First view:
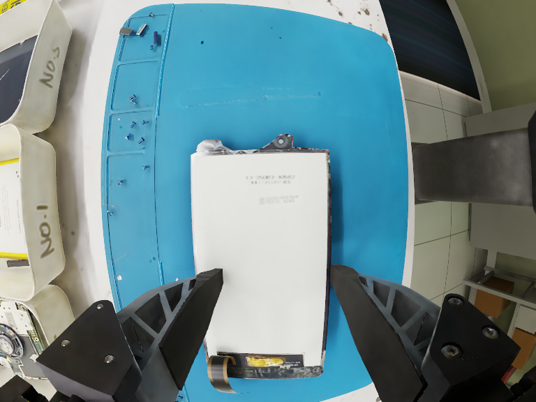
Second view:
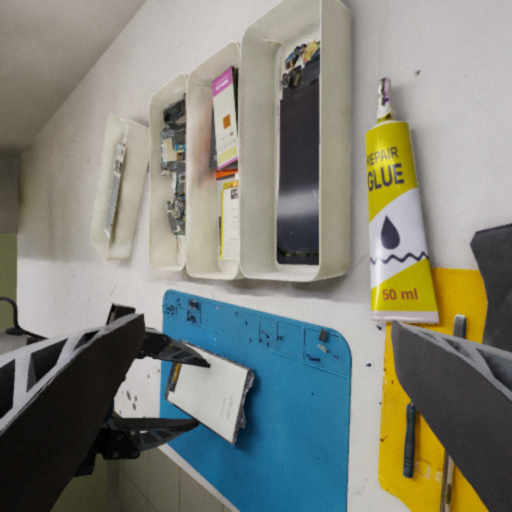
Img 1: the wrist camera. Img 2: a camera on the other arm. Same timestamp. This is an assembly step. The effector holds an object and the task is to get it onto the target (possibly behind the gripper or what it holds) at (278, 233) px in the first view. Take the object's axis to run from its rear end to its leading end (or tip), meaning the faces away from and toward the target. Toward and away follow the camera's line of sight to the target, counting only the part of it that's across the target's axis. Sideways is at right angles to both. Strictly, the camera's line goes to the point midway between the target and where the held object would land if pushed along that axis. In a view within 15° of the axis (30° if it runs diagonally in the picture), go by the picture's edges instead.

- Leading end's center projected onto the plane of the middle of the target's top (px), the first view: (256, 278)
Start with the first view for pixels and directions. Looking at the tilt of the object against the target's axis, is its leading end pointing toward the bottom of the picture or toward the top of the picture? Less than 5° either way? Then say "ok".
ok
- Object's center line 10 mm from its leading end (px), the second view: (193, 383)
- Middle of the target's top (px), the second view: (227, 400)
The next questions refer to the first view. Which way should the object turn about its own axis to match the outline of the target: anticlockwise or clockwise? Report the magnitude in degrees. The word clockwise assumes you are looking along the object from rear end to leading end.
1° clockwise
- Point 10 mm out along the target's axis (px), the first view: (283, 236)
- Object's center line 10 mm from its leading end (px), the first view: (261, 296)
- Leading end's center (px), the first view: (262, 288)
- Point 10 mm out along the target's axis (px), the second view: (219, 403)
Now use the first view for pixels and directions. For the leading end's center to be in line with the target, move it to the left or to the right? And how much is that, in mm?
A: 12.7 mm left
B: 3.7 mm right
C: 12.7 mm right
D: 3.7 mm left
C
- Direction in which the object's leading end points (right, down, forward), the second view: [0.72, 0.26, 0.65]
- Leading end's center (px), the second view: (201, 383)
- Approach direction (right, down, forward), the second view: [0.77, 0.01, 0.64]
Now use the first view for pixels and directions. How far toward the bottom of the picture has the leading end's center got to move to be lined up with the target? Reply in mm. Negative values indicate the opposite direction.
-26.3
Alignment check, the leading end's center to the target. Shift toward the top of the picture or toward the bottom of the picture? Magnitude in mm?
26.3 mm up
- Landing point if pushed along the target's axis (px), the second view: (213, 381)
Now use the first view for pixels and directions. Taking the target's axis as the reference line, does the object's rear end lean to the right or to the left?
Left
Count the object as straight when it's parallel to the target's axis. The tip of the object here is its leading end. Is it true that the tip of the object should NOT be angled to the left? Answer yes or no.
no
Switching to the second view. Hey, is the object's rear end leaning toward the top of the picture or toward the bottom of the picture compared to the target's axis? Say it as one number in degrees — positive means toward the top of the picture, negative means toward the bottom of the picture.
13
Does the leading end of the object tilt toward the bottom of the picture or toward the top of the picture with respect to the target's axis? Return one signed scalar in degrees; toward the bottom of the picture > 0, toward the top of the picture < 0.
13
